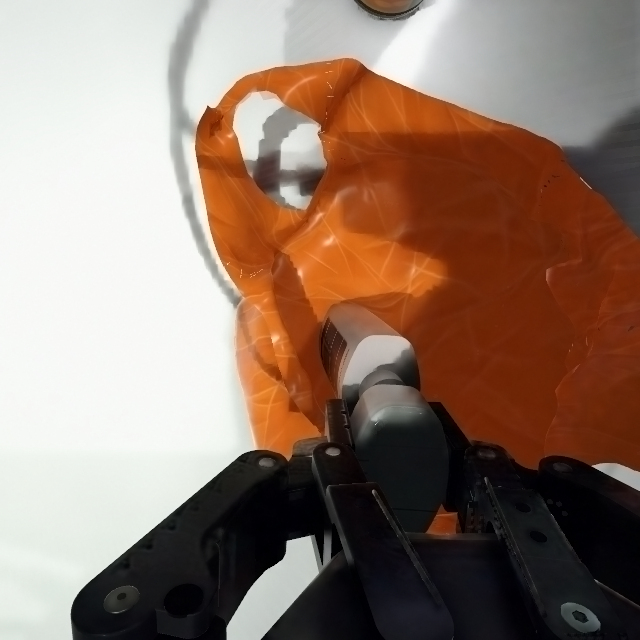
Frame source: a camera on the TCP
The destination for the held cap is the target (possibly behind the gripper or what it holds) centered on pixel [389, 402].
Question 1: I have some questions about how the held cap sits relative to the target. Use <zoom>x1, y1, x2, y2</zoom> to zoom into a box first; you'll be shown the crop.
<zoom>300, 340, 480, 520</zoom>
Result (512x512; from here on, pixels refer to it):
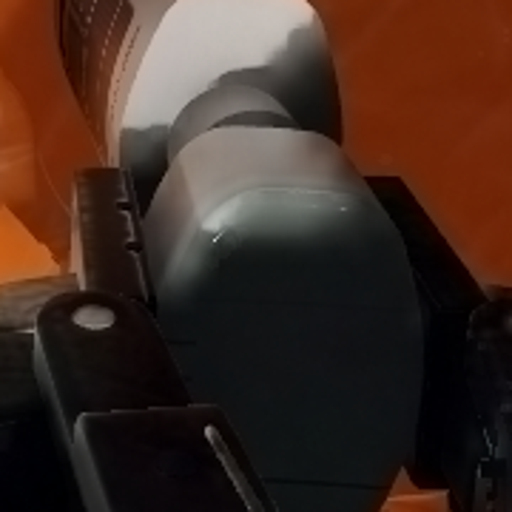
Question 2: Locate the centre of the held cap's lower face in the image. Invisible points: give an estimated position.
(249, 302)
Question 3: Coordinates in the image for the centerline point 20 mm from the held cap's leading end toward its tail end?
(282, 391)
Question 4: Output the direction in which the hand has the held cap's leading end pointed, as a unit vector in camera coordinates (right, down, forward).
[-0.03, -0.20, 0.98]
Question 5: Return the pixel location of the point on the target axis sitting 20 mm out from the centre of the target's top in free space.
(298, 239)
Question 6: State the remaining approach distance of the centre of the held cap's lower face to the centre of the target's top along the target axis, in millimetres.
9.3 mm
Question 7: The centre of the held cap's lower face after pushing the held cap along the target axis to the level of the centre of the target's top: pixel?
(231, 270)
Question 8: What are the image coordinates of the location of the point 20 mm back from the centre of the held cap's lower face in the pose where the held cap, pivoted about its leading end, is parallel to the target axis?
(296, 385)
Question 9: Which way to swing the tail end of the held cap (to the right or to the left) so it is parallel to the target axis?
right
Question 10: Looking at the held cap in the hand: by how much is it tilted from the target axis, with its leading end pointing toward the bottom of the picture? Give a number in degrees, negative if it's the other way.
-2
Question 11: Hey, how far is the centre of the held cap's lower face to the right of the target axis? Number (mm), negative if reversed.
-2.5
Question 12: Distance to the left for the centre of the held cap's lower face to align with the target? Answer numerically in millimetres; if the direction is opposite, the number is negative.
-2.5
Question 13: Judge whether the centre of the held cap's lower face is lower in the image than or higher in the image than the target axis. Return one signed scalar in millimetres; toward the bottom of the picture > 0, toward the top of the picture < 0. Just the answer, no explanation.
12.5
